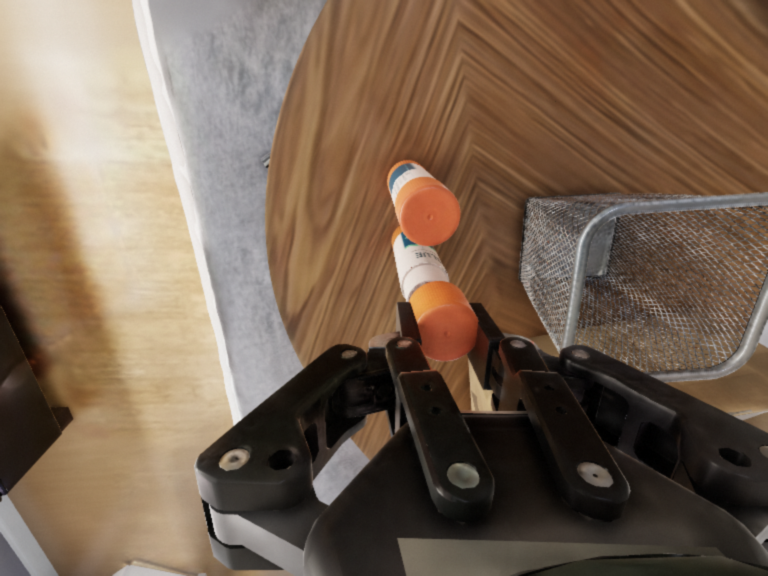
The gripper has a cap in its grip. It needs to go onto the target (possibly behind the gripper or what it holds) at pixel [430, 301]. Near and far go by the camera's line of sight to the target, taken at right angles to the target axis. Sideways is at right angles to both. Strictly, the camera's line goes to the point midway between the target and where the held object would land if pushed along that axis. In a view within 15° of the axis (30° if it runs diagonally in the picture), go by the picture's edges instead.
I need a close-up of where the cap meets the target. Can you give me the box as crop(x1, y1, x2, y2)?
crop(380, 250, 500, 370)
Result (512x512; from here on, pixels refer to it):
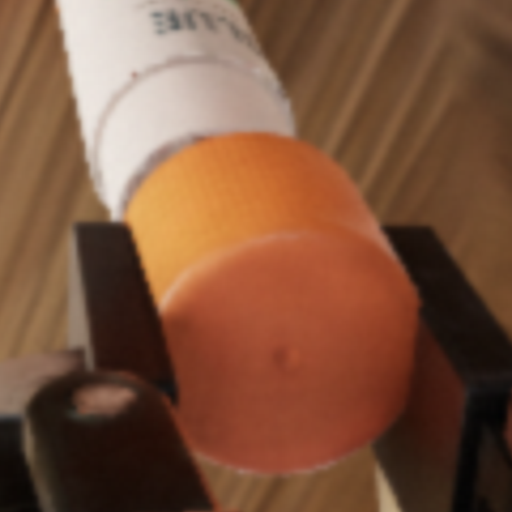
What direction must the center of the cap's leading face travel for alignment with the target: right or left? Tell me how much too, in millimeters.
Left, 1.7 mm
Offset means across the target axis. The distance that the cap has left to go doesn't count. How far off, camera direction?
2.4 mm too close to the camera.
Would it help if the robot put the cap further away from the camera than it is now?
Yes
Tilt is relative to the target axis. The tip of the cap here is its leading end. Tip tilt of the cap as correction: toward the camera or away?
As correction, the tip should be tilted 3.2° toward the camera.
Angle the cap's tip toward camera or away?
toward
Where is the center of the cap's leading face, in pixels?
(243, 249)
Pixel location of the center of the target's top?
(216, 220)
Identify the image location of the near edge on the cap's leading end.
(203, 139)
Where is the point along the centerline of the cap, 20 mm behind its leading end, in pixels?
(277, 336)
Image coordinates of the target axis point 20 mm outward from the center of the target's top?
(247, 306)
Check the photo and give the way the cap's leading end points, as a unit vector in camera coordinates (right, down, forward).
[-0.03, -0.37, 0.93]
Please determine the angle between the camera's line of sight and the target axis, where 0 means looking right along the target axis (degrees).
28.9°
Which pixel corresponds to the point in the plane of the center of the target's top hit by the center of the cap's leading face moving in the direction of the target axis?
(224, 198)
